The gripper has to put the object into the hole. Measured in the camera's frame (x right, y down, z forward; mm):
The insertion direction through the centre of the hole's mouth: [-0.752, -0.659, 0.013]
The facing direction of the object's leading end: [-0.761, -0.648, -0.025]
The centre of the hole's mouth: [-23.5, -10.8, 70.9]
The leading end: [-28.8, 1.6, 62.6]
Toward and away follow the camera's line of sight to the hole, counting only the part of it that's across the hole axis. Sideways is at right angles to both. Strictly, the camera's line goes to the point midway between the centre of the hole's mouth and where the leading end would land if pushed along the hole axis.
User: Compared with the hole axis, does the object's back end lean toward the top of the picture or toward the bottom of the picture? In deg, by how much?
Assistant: up, 1°
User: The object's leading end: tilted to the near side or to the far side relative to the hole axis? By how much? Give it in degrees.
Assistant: near side, 2°
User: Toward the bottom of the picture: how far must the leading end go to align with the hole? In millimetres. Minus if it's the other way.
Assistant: -14
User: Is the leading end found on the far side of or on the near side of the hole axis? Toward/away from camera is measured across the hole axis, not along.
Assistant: near side
